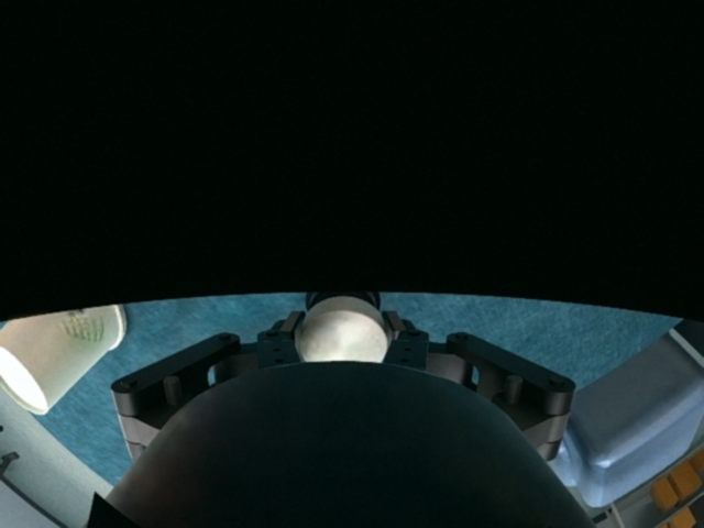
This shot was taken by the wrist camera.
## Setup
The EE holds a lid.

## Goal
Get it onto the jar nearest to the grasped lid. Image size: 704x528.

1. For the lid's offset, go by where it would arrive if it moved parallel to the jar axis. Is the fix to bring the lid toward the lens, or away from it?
Toward the lens, 2 mm.
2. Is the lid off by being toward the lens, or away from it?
Away from the lens, 2 mm.
